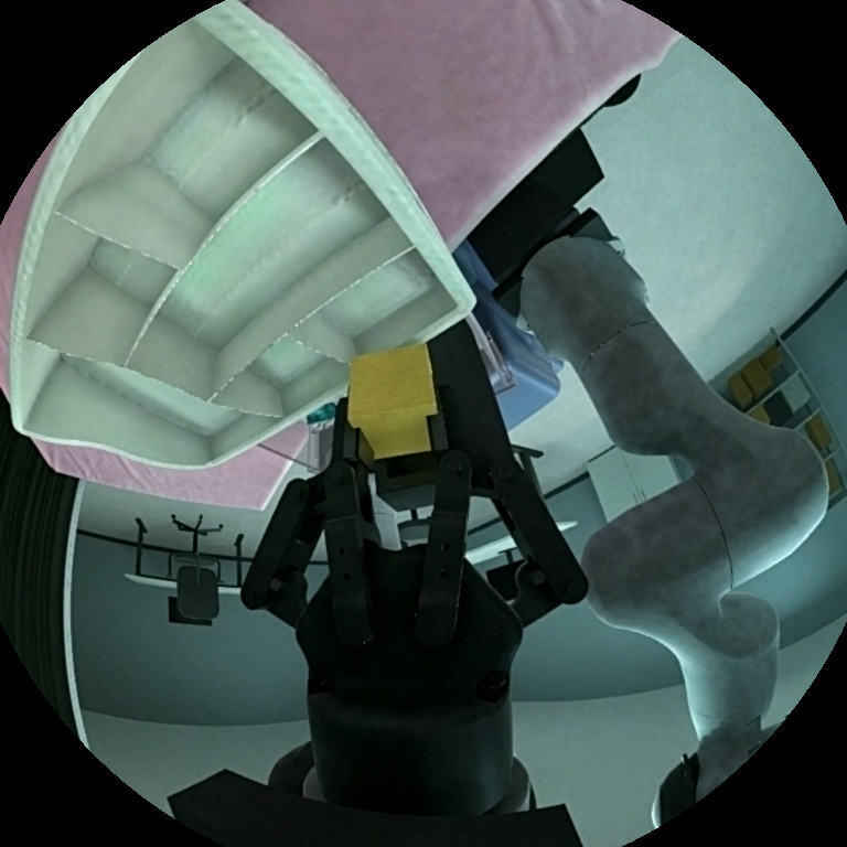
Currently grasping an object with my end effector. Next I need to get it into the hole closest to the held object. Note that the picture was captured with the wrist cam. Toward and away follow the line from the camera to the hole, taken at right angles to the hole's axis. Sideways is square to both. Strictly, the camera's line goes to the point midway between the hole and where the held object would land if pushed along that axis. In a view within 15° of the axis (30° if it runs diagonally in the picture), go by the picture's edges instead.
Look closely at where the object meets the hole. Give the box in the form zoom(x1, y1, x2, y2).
zoom(310, 380, 470, 540)
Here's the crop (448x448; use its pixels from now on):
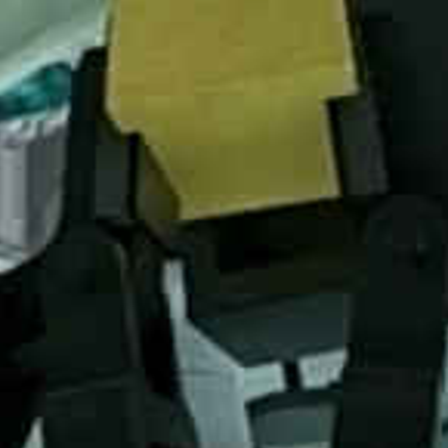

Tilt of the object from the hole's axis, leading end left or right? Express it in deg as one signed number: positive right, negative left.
-5

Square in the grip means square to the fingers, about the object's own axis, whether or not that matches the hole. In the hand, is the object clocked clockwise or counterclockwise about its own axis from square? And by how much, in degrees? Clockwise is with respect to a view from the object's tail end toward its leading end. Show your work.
Across its leading end, its midline runs from [174, 137] to [364, 104]
Square in the fingers, that would run from [174, 132] to [365, 109]
So it's rolled about 4° counterclockwise
So: counterclockwise, 4°

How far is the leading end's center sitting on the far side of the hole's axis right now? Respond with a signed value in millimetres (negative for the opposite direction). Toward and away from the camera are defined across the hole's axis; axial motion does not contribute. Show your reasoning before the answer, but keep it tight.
Leading end at [268, 121], hole at [297, 170]
Gap along the axis ≈ 20.0 mm
Pushed straight in, it lands at [294, 169]
Its miss has a component of 1.7 px away from the camera
Scale that way ≈ 4.36 px/mm
Offset = 1.7 / 4.36 = 0.4 mm
So: 0.4
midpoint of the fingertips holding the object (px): [244, 55]
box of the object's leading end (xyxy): [173, 29, 377, 222]
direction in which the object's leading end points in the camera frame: [0.15, 0.54, 0.83]
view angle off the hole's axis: 30°
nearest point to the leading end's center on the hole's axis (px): [271, 121]
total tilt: 5°
